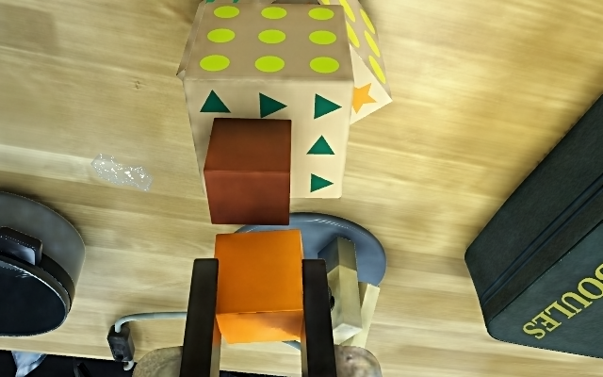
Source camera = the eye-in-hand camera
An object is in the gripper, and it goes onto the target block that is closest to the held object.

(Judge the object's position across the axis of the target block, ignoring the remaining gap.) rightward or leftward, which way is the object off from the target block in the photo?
rightward

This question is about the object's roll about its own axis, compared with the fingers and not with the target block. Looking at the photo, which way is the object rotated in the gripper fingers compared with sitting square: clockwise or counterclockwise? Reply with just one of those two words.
counterclockwise

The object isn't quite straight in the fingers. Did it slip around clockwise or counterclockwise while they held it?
It slipped around counterclockwise, 7 degrees.

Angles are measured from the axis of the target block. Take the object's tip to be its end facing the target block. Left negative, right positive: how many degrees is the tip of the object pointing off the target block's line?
-3°

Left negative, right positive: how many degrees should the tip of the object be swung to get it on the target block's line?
3°

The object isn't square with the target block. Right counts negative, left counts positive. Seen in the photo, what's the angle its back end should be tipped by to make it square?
3°

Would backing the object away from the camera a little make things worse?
Yes

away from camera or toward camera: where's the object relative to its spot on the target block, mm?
away from camera, 14.1 mm

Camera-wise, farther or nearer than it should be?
Farther

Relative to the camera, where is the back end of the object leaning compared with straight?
Away from the camera

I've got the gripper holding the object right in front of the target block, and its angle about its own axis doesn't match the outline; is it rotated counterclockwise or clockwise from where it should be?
It's rotated 6° counterclockwise from where it should be.
